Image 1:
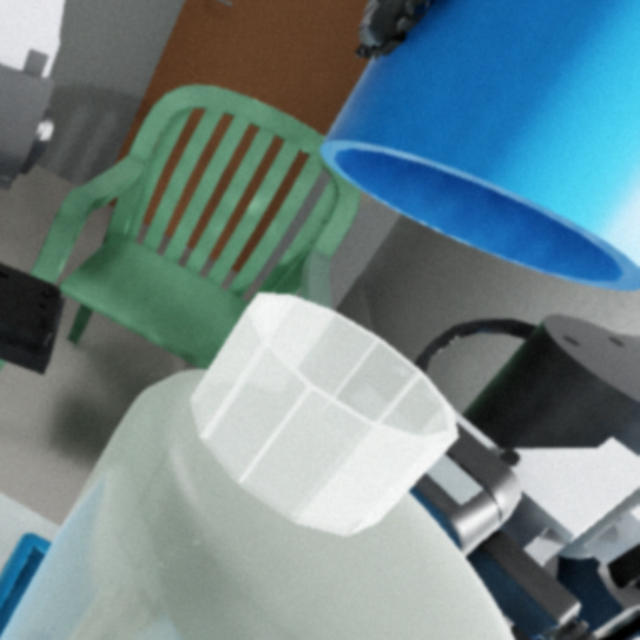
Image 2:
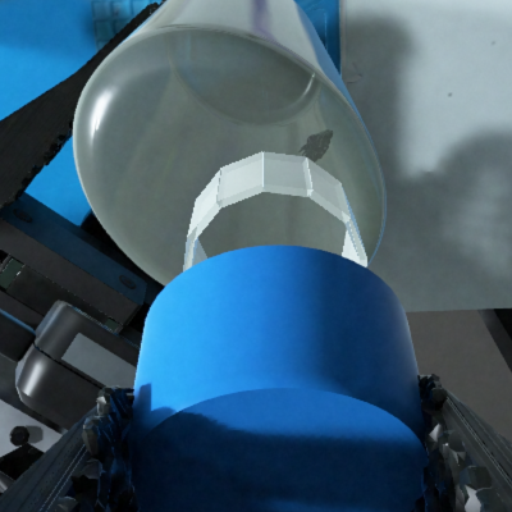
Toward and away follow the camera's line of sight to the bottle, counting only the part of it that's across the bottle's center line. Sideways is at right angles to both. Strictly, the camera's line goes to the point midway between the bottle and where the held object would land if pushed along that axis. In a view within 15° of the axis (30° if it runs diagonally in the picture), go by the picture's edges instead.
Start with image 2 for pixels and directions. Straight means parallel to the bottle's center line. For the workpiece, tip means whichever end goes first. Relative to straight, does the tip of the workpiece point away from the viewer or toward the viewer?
toward
